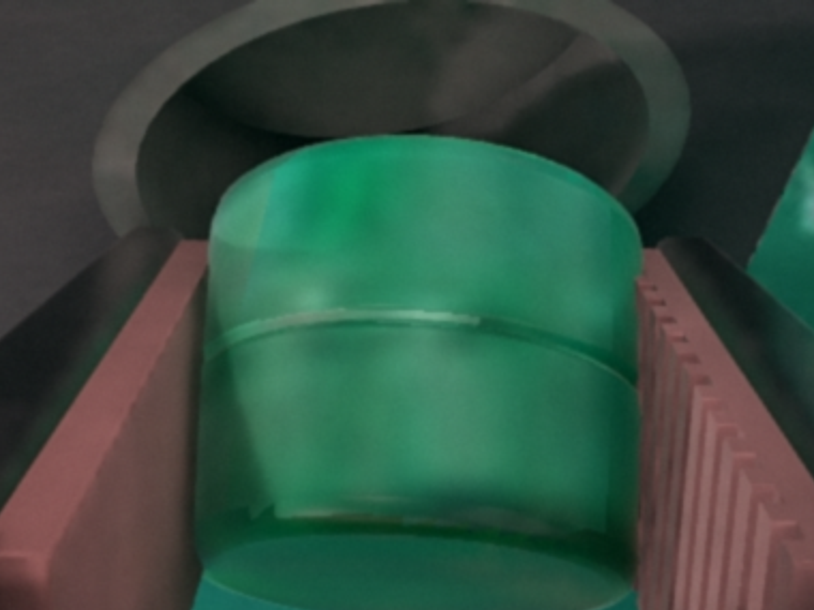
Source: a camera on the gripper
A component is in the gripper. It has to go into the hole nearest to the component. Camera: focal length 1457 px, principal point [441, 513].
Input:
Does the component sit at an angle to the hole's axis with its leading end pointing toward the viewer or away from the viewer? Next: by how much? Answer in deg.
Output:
4° toward
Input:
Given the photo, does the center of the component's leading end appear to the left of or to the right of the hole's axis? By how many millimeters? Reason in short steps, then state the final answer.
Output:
Leading end at [428, 235], hole at [395, 170]
Gap along the axis ≈ 4.1 mm
Pushed straight in, it lands at [421, 188]
Its miss has a component of 22.4 px to the right
Scale that way ≈ 13.51 px/mm
Offset = 22.4 / 13.51 = 1.7 mm
Answer: 1.7 mm right
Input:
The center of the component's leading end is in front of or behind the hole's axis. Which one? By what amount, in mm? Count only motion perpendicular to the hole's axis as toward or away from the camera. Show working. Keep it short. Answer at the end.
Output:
Leading end at [428, 235], hole at [395, 170]
Gap along the axis ≈ 4.1 mm
Pushed straight in, it lands at [421, 188]
Its miss has a component of 20.9 px away from the viewer
Scale that way ≈ 7.47 px/mm
Offset = 20.9 / 7.47 = 2.8 mm
Answer: 2.8 mm behind
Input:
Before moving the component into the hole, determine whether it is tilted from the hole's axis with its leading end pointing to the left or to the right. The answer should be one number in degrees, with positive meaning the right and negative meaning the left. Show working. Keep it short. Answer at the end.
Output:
Leading end at [428, 235]
20 mm back along its center line: [411, 494]
If it were straight, that would be at [466, 485]
The difference has a component of 55.6 px to the left
At about 14.31 px/mm, that's 55.6 / 14.31 = 3.9 mm
Its rear end leans asin(3.9 / 20) = 11° that way, so its leading end points to the right
Answer: +11
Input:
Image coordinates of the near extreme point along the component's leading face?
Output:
[410, 124]
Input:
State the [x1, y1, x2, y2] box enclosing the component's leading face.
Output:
[215, 126, 641, 316]
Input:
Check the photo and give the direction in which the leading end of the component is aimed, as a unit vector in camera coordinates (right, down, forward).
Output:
[0.06, -0.96, 0.26]
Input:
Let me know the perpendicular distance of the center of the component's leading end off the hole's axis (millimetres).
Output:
3.2
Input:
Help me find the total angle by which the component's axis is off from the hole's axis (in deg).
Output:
12
